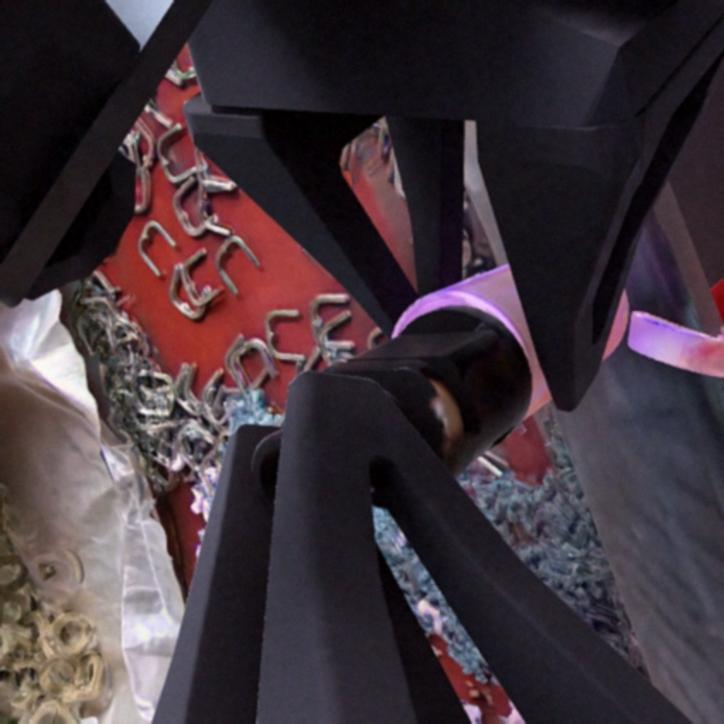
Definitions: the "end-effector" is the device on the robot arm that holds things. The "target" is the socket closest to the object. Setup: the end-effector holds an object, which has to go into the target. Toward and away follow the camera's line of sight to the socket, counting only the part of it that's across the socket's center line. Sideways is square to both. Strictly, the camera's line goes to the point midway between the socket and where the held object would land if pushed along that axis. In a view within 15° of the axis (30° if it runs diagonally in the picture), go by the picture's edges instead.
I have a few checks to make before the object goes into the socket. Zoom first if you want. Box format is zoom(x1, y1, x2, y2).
zoom(360, 170, 690, 500)
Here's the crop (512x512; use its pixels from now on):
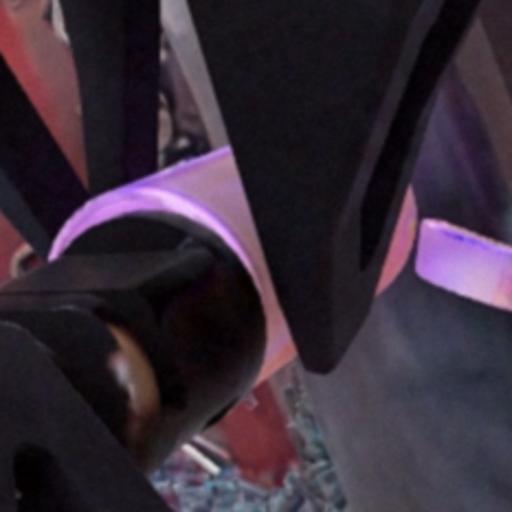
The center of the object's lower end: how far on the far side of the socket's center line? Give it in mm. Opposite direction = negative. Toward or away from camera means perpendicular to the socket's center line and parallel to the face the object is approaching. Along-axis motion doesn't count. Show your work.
Leading end at (162, 318), socket at (145, 311)
Gap along the axis ≈ 3.7 mm
Pushed straight in, it lands at (177, 309)
Its miss has a component of 28.8 px towards the camera
Scale that way ≈ 6.8 px/mm
Offset = 28.8 / 6.8 = 4.2 mm
So: -4.2
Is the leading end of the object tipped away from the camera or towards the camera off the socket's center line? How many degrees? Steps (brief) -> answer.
If it were straight, the object would be seen about 33° from end-on
It's seen about 32° from end-on
Its back end leans 33 - 32 = 1° towards the camera, so its leading end points away from the camera
So: 1° away
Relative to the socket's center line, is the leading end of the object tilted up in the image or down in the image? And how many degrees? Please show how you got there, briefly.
Leading end at (162, 318)
20 mm back along its center line: (78, 370)
If it were straight, that would be at (74, 368)
The difference has a component of 3.8 px down in the image
At about 9.25 px/mm, that's 3.8 / 9.25 = 0.4 mm
Its back end leans asin(0.4 / 20) = 1° that way, so its leading end points up in the image
So: 1° up
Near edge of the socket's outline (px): (231, 263)
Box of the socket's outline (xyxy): [51, 203, 248, 417]
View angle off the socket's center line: 34°
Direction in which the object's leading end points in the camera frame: [0.56, -0.27, 0.79]
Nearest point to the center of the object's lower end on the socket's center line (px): (130, 319)
